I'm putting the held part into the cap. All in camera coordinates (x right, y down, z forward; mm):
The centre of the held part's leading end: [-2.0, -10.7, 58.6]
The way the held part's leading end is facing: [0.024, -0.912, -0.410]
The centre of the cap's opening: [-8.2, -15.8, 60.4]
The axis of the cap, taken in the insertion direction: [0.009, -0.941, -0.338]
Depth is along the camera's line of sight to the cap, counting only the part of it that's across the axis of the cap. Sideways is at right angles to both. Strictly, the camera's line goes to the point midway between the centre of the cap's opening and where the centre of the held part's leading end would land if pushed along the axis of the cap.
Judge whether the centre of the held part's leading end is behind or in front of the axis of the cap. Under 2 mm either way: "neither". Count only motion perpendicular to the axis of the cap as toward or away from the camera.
in front
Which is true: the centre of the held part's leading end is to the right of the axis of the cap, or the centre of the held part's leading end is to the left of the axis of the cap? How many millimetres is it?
right, 6 mm
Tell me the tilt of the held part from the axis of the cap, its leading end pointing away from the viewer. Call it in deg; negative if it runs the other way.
-4.5
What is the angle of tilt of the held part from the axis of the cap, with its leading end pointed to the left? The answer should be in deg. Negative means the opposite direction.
-0.5
